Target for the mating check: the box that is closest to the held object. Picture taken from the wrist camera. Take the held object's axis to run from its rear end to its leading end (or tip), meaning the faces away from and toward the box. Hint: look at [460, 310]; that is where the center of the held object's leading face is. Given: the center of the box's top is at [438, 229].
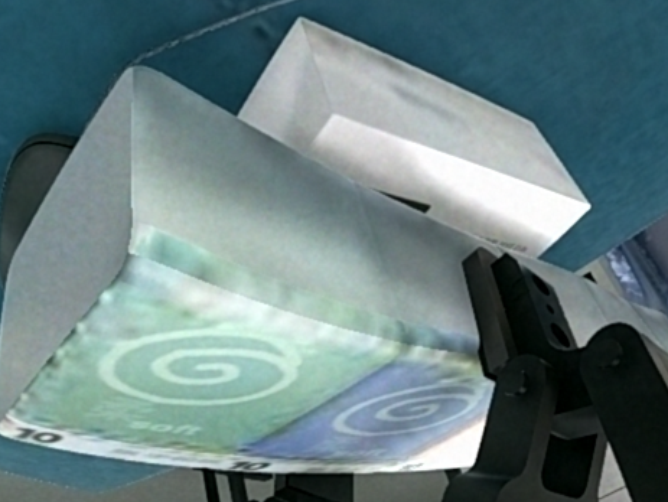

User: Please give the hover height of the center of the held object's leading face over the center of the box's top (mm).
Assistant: 27
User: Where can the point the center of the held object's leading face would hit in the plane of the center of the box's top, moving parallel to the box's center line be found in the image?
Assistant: [435, 251]
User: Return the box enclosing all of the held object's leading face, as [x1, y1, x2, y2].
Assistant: [7, 50, 661, 381]
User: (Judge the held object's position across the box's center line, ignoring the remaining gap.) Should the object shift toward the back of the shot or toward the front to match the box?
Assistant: Toward the front
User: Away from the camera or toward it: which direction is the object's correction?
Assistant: Toward the camera.
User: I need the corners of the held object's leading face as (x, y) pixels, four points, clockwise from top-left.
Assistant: [128, 50], [661, 308], [555, 381], [7, 267]
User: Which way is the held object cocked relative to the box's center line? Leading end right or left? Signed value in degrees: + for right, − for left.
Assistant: 0
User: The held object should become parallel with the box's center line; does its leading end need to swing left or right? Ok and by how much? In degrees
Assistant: 0 deg
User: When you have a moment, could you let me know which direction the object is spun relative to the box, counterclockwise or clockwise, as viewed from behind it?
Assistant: Clockwise
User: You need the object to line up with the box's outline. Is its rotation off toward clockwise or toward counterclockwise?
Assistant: It's off toward clockwise.
